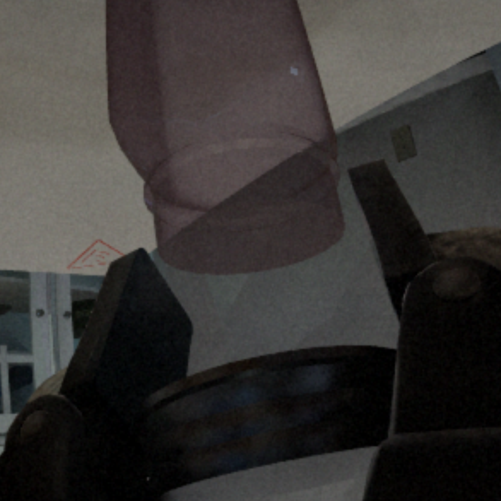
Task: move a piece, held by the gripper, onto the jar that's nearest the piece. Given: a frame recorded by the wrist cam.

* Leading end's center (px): (277, 402)
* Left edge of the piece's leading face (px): (135, 428)
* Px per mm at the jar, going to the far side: 1.8
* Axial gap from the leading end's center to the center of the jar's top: 33 mm
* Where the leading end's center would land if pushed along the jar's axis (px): (250, 201)

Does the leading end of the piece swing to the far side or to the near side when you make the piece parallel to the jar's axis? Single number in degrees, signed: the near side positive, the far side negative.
10

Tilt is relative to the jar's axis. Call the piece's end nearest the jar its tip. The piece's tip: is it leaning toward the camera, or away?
away

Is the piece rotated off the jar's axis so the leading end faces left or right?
Left

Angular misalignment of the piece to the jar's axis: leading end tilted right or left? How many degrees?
3 degrees left

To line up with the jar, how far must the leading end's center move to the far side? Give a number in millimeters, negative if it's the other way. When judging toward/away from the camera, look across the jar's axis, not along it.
19

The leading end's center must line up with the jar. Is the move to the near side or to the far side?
Far side
